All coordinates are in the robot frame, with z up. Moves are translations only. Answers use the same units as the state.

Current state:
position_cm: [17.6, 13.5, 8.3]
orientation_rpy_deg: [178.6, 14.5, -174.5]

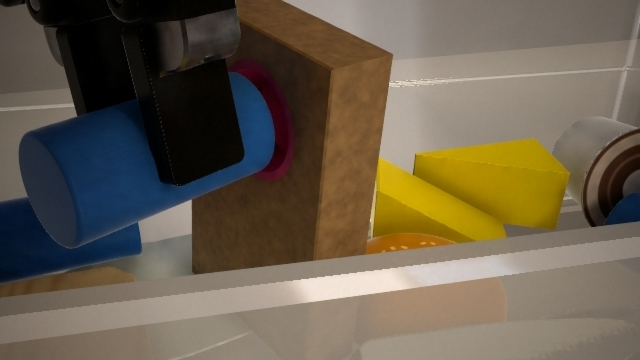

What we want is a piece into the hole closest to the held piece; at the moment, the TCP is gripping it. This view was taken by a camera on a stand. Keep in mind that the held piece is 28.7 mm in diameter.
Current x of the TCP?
17.6
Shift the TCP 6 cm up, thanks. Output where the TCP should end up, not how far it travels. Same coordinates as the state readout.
[17.6, 13.5, 14.3]
